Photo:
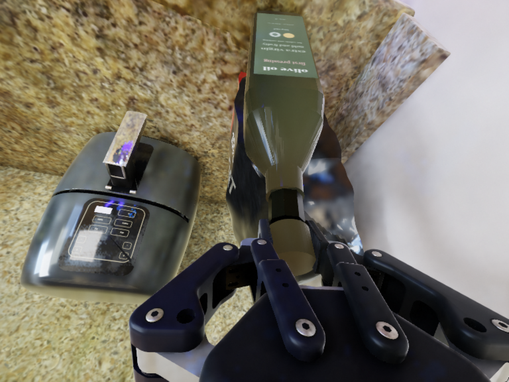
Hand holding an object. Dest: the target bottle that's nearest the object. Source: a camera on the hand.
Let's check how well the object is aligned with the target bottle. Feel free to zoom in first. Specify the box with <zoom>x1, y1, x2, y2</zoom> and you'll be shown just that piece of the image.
<zoom>240, 180, 340, 280</zoom>
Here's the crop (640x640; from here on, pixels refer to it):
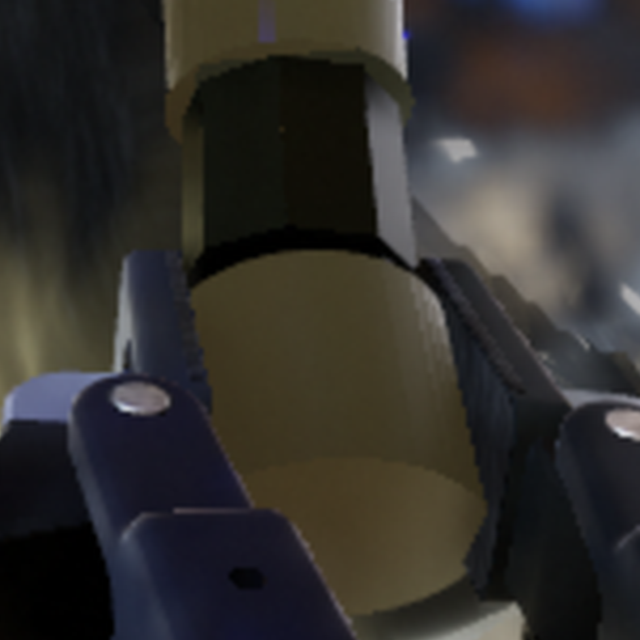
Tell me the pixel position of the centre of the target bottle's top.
(298, 280)
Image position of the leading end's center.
(302, 336)
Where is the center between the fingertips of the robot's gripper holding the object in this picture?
(288, 324)
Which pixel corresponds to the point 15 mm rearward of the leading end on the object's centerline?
(317, 452)
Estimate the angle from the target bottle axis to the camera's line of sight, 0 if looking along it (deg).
64
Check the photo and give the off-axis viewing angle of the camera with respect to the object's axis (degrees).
54
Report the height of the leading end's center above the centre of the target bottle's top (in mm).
5.2
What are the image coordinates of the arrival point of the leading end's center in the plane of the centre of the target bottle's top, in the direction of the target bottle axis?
(299, 295)
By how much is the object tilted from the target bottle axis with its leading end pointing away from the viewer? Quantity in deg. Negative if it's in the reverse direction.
+13
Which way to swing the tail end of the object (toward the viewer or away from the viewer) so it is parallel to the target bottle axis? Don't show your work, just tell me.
Away
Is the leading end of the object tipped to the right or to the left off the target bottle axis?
Left
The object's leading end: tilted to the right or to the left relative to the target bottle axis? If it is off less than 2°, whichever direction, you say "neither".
Left
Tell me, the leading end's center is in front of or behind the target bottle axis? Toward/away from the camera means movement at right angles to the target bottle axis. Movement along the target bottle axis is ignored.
Behind
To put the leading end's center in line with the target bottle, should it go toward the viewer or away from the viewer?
Toward
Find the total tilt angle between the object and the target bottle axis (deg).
13
